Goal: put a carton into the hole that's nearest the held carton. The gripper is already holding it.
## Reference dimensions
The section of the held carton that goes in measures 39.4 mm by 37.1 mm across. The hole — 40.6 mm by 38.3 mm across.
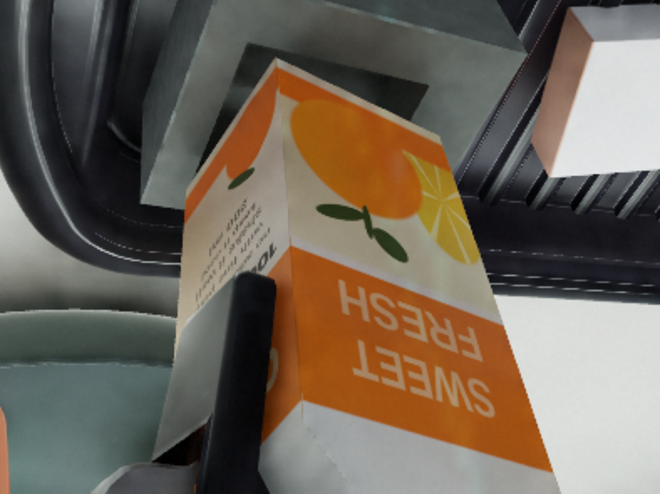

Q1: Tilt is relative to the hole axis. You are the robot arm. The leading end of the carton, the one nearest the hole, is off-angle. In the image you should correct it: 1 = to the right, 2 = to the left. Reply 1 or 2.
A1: 2
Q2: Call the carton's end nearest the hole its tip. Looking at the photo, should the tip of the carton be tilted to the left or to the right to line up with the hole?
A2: To the left.
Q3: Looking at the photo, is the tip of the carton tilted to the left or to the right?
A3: To the right.
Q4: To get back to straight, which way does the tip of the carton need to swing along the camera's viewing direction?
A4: Toward the camera
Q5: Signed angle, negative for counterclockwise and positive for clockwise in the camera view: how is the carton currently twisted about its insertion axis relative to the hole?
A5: 11.0°
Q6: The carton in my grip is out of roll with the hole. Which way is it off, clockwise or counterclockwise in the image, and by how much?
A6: Clockwise, by 11.0°.
